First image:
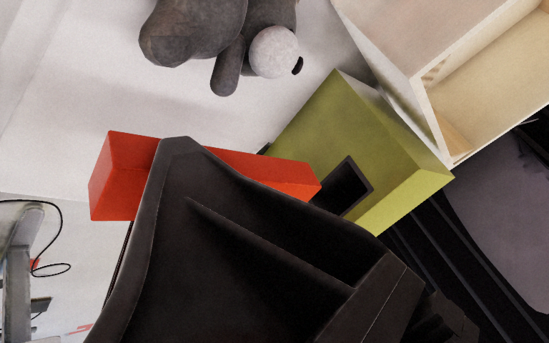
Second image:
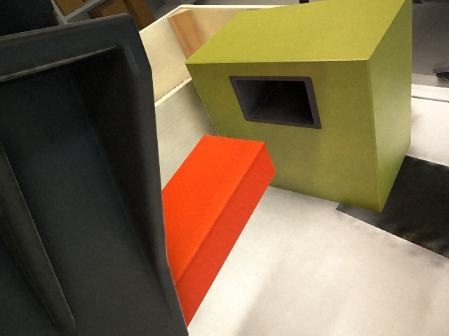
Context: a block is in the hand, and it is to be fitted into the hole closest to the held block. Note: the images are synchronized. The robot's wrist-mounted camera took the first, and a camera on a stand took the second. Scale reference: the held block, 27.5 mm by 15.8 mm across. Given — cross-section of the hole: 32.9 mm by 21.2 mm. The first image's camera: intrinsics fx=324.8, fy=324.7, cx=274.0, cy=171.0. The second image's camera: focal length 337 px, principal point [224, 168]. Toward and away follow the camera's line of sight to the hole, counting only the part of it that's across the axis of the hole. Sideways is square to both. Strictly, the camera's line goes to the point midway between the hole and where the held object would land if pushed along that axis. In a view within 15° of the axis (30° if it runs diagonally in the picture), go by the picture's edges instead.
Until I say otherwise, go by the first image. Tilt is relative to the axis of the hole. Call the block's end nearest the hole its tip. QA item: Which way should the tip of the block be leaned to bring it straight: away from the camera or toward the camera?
The tip should be leaned 3° away from the camera.
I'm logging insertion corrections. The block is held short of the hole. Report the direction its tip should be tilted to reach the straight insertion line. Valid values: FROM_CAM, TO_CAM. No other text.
FROM_CAM
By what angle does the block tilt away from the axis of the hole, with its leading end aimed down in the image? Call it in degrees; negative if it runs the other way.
0
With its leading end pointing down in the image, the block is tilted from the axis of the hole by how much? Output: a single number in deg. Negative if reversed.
0
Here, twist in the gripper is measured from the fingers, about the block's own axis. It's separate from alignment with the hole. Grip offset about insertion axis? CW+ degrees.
+7°
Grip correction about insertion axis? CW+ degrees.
-7°
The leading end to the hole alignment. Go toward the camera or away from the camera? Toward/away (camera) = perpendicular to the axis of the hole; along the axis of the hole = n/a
Toward
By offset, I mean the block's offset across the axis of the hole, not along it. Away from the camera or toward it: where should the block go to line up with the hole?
Toward it
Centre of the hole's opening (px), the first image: [336, 193]
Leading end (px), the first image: [298, 192]
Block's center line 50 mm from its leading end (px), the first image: [210, 185]
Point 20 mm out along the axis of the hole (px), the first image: [314, 192]
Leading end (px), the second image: [239, 152]
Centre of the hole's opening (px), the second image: [273, 101]
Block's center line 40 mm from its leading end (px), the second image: [181, 239]
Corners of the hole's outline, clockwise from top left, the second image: [235, 79], [304, 81], [314, 124], [249, 118]
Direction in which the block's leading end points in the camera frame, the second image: [0.49, -0.73, 0.47]
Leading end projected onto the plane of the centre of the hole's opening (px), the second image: [277, 103]
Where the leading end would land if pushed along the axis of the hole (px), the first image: [334, 194]
